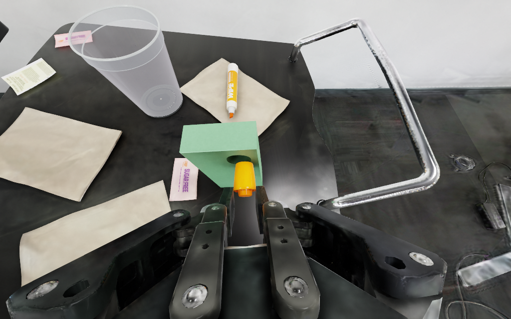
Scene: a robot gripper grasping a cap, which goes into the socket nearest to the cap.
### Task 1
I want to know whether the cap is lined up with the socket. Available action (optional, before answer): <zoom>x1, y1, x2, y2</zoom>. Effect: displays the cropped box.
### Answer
<zoom>190, 110, 290, 210</zoom>
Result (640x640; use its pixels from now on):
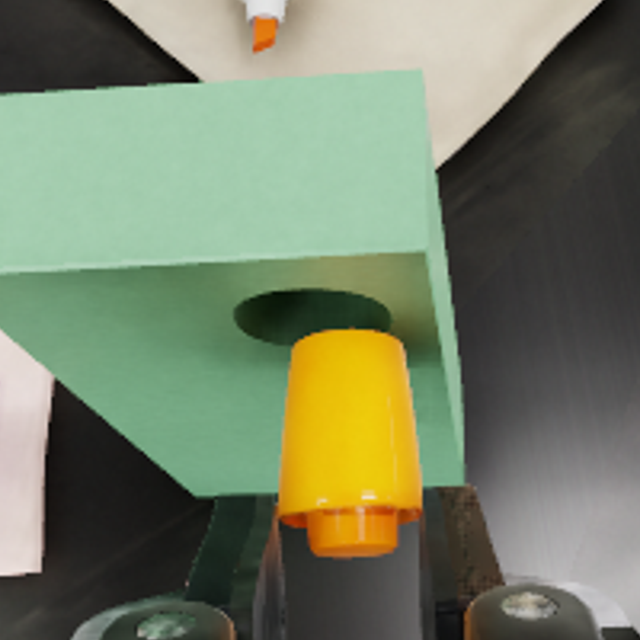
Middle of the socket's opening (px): (313, 320)
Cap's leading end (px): (347, 346)
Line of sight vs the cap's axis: 71°
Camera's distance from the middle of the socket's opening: 14.7 cm
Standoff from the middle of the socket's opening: 2 mm
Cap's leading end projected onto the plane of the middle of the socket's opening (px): (347, 331)

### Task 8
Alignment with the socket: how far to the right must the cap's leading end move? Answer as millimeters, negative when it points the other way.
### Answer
-5

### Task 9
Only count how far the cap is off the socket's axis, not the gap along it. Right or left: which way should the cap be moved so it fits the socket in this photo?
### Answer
left

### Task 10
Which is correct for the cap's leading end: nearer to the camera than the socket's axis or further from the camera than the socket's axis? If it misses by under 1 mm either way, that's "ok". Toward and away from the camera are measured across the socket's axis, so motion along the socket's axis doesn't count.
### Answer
Further

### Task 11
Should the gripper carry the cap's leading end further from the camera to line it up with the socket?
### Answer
No

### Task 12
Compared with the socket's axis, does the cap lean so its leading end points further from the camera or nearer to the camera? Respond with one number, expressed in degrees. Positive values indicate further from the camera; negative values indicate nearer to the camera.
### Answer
-1
